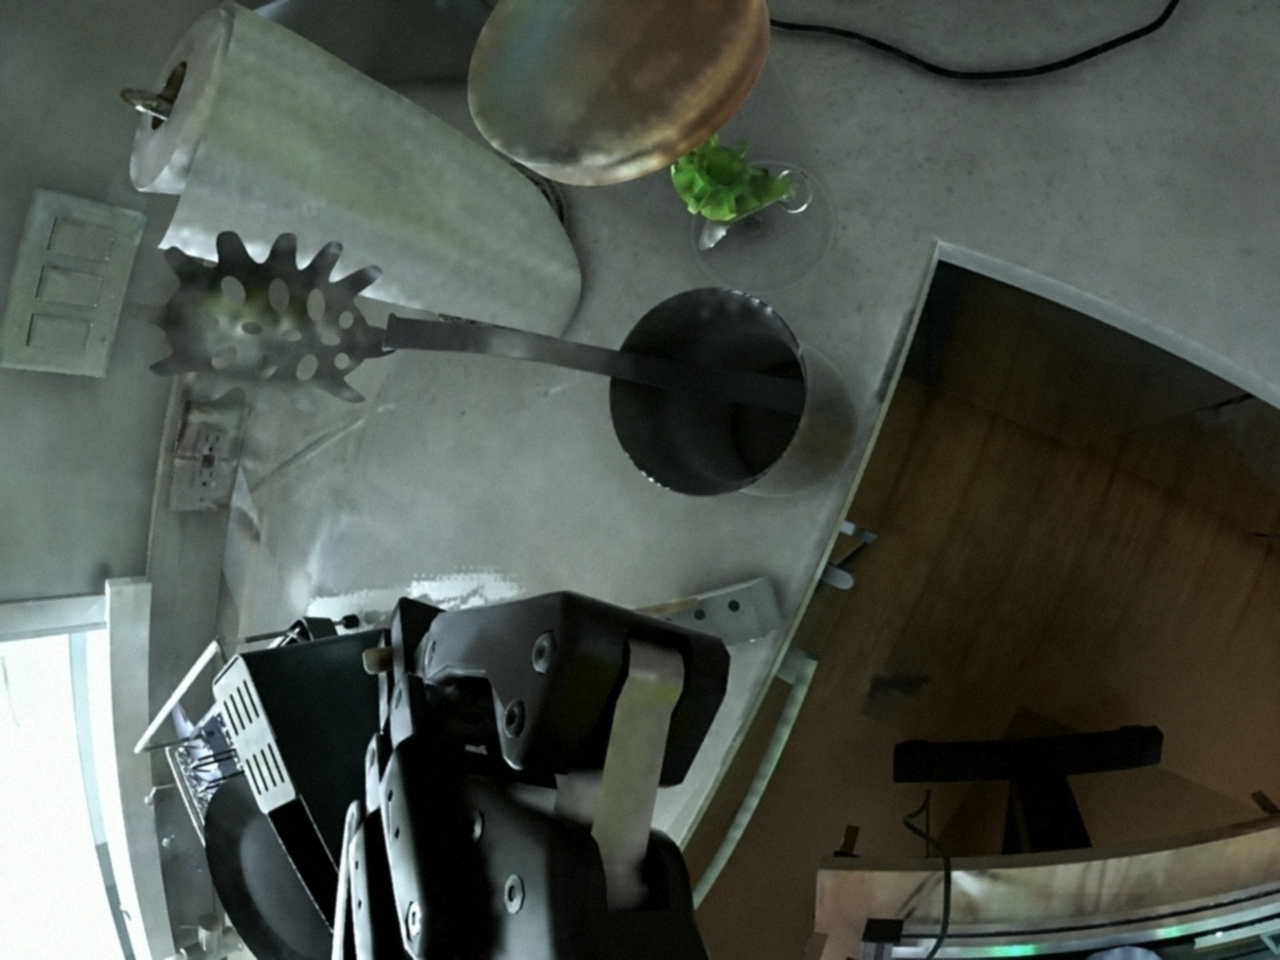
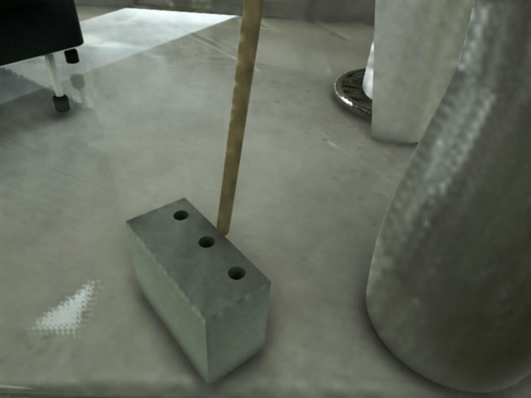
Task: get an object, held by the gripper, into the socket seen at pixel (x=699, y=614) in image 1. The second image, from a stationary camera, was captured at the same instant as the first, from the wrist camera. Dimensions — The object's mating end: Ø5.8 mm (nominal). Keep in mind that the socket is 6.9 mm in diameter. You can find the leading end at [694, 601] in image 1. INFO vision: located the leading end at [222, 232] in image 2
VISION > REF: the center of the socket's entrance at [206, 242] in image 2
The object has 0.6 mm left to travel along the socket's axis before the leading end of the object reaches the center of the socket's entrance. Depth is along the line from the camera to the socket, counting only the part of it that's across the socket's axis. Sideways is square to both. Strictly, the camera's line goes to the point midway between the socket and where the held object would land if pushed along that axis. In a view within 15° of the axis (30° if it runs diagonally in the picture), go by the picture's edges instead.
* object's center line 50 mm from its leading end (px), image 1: [661, 608]
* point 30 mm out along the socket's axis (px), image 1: [679, 625]
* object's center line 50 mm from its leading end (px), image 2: [236, 131]
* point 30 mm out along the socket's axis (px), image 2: [204, 185]
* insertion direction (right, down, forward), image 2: [-0.06, 0.79, 0.61]
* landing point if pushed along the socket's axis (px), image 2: [222, 233]
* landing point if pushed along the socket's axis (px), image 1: [695, 600]
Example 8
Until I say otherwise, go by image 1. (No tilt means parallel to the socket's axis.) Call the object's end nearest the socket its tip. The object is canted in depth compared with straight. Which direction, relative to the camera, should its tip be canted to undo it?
Toward the camera
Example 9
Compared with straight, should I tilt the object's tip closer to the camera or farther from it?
Closer to the camera.
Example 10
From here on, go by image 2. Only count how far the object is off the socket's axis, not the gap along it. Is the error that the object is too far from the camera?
Yes
